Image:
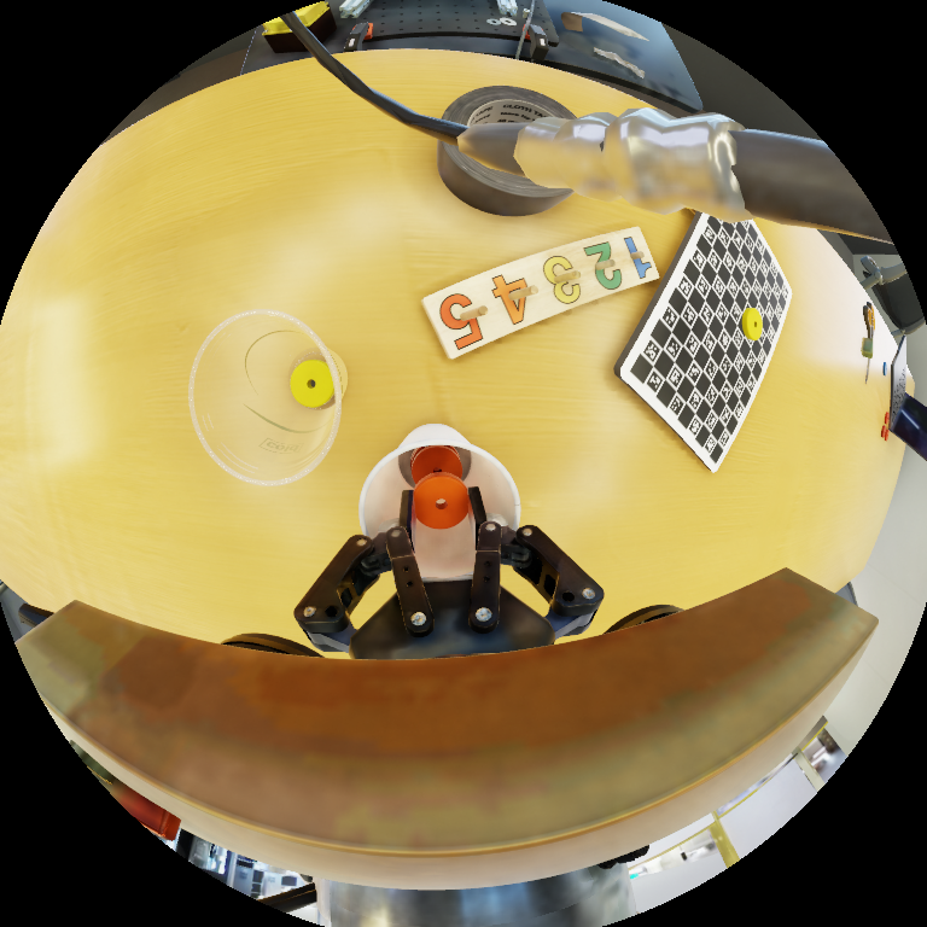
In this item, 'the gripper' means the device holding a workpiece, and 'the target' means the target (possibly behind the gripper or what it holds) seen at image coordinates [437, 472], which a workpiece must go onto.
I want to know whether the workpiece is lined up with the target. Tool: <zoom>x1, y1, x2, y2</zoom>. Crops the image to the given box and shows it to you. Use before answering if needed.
<zoom>380, 400, 520, 540</zoom>
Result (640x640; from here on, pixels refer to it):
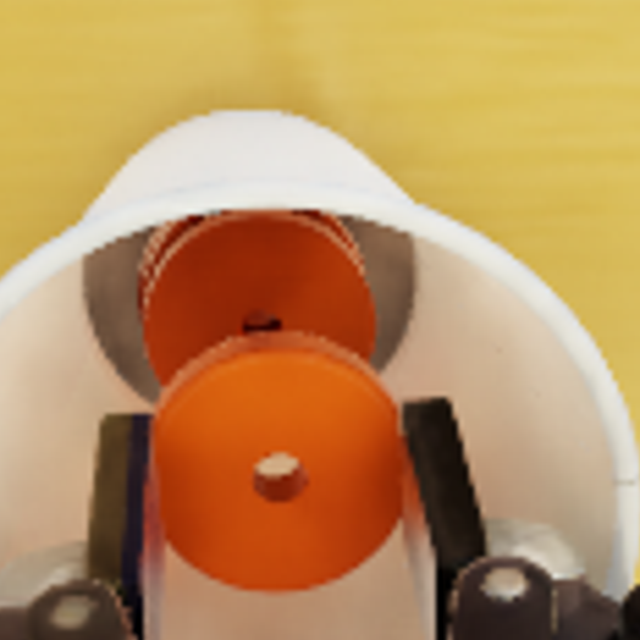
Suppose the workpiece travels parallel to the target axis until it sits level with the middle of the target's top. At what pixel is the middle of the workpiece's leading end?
(266, 372)
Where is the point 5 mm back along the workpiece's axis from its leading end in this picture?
(277, 466)
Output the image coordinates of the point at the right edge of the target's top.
(376, 320)
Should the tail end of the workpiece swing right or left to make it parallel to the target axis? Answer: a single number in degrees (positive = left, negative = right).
1
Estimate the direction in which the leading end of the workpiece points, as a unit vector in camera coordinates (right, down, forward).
[-0.13, -0.31, 0.94]
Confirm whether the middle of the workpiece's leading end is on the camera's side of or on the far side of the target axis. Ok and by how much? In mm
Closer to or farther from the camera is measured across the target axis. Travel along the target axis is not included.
6.9 mm to the far side
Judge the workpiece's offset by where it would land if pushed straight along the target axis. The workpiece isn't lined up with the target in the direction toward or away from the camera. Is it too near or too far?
Too far
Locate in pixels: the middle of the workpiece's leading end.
(275, 452)
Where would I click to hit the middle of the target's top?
(261, 333)
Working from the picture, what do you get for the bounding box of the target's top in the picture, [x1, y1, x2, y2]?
[147, 222, 375, 439]
